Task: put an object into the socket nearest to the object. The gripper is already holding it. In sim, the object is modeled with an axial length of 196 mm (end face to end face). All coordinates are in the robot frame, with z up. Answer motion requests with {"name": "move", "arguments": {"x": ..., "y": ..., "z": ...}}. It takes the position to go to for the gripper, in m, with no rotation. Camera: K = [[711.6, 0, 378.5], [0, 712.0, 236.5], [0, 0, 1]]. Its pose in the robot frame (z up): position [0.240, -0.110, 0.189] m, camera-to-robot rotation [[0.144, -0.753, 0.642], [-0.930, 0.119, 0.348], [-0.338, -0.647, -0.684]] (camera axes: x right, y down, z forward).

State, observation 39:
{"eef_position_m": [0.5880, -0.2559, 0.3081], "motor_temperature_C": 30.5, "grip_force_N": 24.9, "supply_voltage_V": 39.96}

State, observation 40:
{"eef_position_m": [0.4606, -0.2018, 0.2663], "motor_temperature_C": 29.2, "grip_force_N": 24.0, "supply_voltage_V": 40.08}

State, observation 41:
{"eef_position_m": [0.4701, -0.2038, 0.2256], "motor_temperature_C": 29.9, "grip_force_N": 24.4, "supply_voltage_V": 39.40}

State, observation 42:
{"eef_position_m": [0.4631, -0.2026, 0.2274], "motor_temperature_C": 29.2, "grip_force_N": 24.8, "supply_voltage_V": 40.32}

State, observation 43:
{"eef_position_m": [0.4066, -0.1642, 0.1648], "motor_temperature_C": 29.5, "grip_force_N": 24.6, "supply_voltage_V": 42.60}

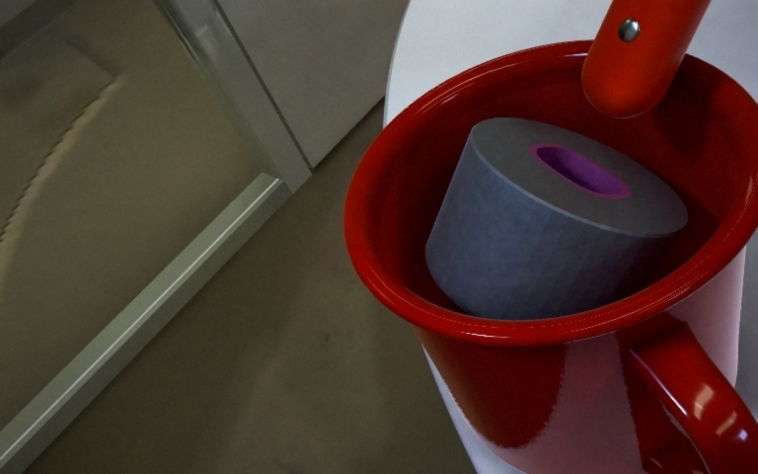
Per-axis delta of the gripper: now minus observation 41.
[-0.0635, 0.0396, -0.0608]
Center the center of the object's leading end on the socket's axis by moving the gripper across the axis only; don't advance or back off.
{"name": "move", "arguments": {"x": 0.4082, "y": -0.1644, "z": 0.1639}}
